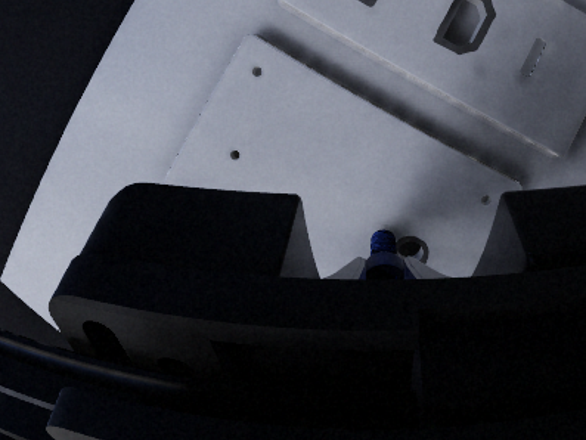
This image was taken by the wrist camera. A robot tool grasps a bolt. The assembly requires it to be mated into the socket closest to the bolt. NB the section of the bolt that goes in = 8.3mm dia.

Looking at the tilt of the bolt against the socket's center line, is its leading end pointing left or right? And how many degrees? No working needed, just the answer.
2° right
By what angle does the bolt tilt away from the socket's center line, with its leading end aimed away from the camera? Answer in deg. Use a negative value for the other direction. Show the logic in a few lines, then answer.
If it were straight, the bolt would be seen about 16° from end-on
It's seen about 28° from end-on
Its tail end leans 28 - 16 = 12° away from the camera, so its leading end points toward the camera
Answer: -12
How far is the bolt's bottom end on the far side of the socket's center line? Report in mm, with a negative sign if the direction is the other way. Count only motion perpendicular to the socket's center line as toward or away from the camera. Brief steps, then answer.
Leading end at [383, 239], socket at [410, 253]
Gap along the axis ≈ 1.2 mm
Pushed straight in, it lands at [383, 238]
Its miss has a component of 19.0 px toward the camera
Scale that way ≈ 2.71 px/mm
Offset = 19.0 / 2.71 = 7.0 mm
Answer: -7.0
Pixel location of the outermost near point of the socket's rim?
[408, 241]
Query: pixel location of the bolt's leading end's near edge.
[381, 228]
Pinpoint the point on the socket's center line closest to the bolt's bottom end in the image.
[410, 254]
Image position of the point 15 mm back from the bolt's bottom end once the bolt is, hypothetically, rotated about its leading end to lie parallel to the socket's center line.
[384, 251]
